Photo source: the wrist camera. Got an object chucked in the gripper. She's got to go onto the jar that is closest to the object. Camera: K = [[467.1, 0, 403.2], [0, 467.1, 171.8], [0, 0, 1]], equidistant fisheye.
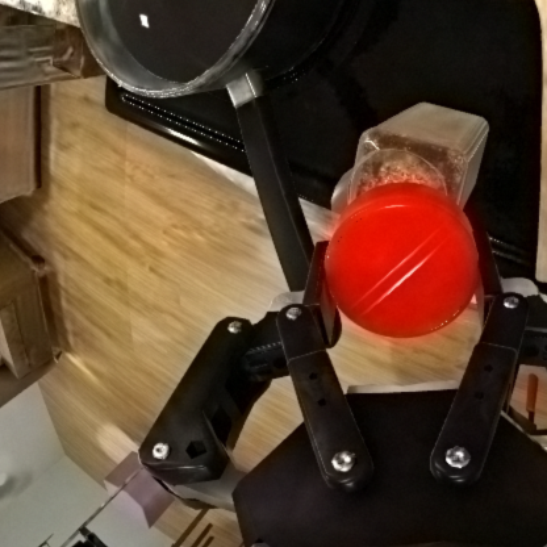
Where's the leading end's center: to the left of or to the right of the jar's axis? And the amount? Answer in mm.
Right, 18.0 mm
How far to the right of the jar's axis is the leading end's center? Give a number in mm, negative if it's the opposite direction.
18.0
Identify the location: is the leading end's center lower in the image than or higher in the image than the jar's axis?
Lower
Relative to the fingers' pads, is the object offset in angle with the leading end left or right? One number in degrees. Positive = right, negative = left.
1
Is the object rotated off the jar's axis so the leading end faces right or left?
Left
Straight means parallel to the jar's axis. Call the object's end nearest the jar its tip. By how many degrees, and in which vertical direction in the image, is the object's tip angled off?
3° down
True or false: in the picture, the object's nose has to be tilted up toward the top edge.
True
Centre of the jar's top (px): (381, 216)
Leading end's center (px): (403, 251)
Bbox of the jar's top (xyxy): [331, 161, 436, 266]
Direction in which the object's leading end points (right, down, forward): [0.03, -0.22, 0.97]
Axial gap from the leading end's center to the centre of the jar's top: 25.2 mm
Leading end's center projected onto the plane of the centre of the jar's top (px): (419, 227)
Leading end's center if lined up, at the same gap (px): (360, 238)
